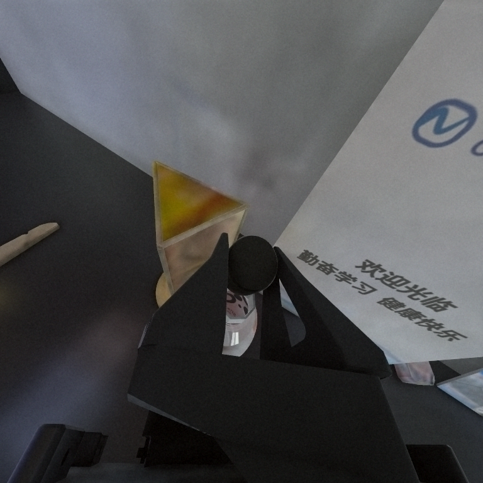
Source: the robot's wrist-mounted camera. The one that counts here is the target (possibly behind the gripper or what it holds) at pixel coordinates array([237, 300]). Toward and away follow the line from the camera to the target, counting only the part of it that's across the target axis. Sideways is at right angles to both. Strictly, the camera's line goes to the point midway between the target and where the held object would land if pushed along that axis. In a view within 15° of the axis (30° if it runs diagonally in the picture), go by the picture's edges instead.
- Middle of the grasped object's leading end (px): [244, 268]
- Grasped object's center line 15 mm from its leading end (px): [253, 262]
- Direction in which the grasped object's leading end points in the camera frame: [-0.30, 0.31, 0.90]
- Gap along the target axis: 27.1 mm
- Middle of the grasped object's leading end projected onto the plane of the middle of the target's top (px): [235, 284]
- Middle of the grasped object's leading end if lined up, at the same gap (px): [247, 285]
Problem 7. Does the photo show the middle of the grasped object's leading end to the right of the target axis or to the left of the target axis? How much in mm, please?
Left, 6.7 mm
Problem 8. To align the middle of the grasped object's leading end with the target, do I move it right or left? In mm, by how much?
Right, 6.7 mm
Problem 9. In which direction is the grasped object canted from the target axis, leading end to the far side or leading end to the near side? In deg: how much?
Far side, 10°
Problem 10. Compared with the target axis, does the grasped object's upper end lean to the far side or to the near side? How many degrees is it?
Near side, 10°
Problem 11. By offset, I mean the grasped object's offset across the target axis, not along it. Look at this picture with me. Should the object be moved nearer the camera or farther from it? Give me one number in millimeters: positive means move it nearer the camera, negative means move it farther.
+9.1 mm
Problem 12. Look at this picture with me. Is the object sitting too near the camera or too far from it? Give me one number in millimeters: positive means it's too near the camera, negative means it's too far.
-9.1 mm
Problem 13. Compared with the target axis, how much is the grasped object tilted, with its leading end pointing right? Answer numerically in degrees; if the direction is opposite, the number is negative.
-11
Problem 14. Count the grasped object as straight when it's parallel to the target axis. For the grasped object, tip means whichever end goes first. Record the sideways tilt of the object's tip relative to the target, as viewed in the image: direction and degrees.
Left, 11°
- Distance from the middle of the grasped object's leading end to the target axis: 11.3 mm
